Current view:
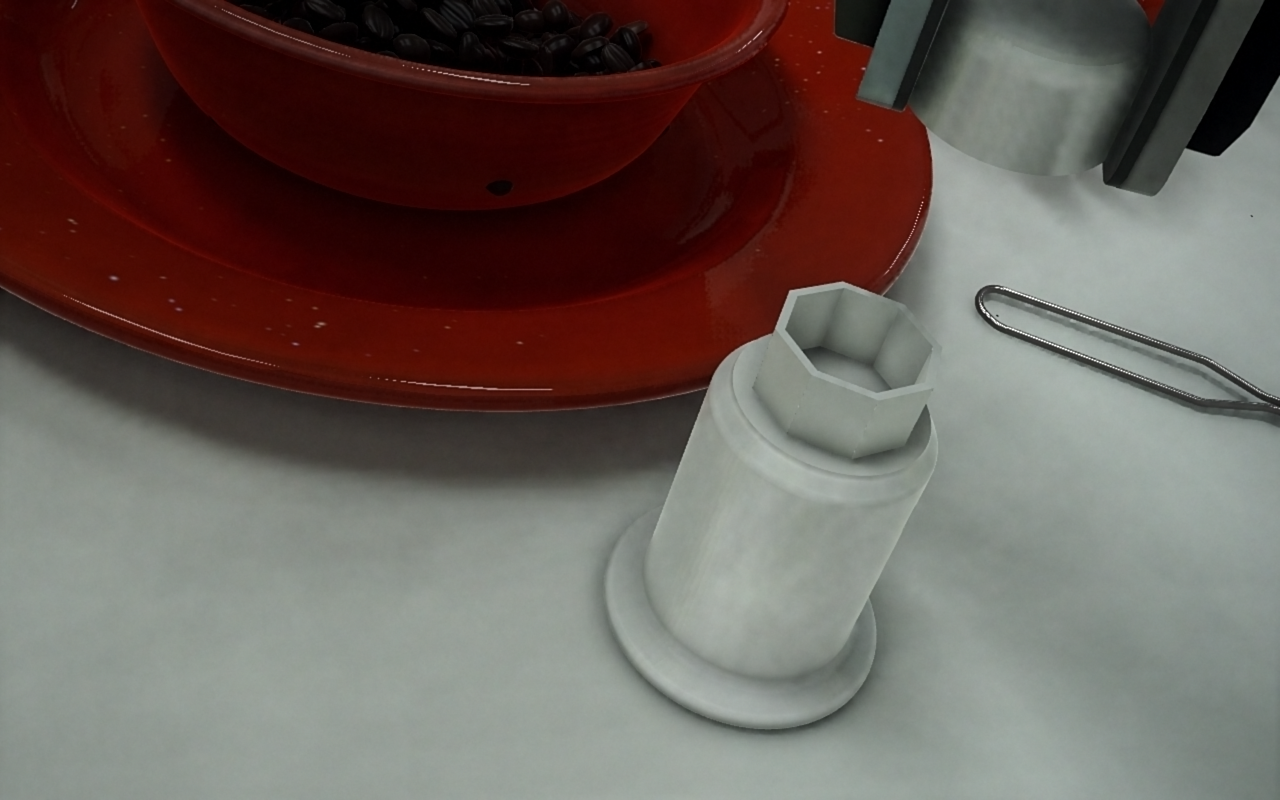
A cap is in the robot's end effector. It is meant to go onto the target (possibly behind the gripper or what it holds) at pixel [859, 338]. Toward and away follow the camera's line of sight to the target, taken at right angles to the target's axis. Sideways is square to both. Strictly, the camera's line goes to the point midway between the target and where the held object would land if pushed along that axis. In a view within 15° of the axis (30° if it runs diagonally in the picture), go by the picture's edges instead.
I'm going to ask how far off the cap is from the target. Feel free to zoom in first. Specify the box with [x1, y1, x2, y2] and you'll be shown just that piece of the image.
[580, 0, 1280, 700]
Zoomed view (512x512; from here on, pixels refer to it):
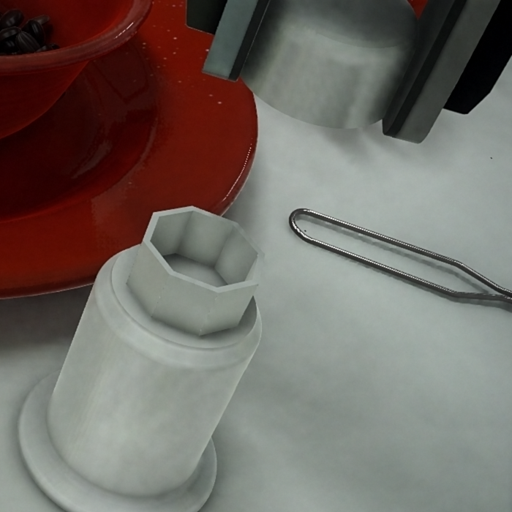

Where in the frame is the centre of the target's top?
(204, 247)

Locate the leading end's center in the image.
(314, 73)

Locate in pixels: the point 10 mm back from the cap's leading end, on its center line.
(333, 30)

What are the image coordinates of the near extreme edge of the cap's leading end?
(294, 118)

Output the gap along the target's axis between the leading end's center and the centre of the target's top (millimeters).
34.0

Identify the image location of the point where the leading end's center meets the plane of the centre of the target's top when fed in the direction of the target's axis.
(250, 208)

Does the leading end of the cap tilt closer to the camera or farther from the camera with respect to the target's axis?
Farther

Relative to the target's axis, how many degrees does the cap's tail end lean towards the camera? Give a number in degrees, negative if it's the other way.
7

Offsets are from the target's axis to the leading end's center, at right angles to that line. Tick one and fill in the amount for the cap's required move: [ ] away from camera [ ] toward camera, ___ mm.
Toward camera, 19.8 mm

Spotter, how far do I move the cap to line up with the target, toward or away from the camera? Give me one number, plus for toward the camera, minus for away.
+19.8 mm

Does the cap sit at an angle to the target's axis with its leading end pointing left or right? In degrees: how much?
1 degree right

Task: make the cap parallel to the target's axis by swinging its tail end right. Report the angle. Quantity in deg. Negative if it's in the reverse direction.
1

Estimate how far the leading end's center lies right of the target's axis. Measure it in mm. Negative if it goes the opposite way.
5.3

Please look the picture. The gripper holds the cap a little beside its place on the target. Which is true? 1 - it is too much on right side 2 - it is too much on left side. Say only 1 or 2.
1
